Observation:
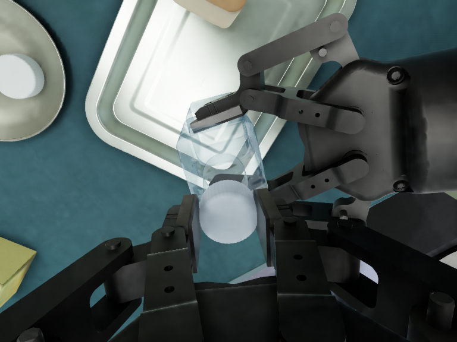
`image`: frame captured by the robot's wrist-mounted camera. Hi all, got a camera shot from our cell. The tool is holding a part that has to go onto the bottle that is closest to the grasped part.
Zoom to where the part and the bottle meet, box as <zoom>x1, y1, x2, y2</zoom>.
<zoom>140, 120, 310, 290</zoom>
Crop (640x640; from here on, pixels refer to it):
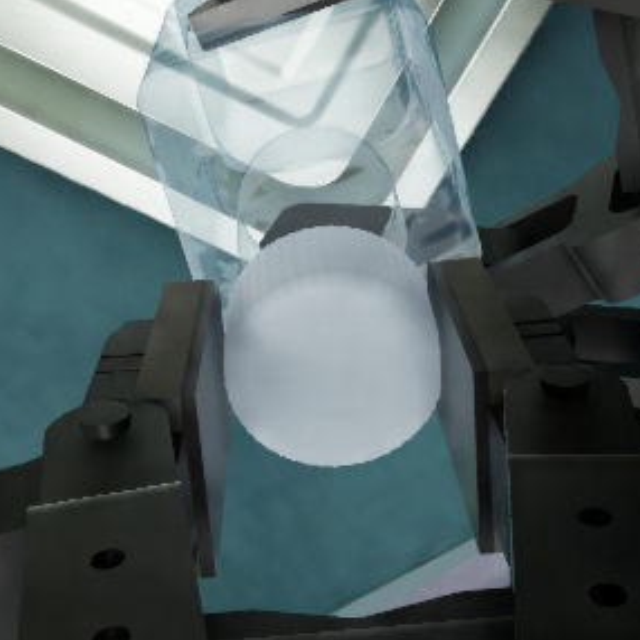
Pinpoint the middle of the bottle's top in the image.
(316, 195)
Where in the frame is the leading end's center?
(329, 319)
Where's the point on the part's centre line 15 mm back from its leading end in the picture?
(335, 374)
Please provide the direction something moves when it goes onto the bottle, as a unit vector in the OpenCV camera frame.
[-0.06, -0.36, 0.93]
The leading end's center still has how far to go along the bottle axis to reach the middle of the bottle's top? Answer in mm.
20.2 mm
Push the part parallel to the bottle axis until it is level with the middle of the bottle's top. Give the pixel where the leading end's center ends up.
(322, 261)
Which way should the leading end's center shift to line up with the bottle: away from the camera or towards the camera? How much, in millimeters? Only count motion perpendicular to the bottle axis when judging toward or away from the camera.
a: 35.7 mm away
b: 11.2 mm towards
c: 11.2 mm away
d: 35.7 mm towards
b
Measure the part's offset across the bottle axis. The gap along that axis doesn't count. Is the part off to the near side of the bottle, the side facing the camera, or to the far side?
far
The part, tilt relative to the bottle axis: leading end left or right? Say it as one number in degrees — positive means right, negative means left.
0.4
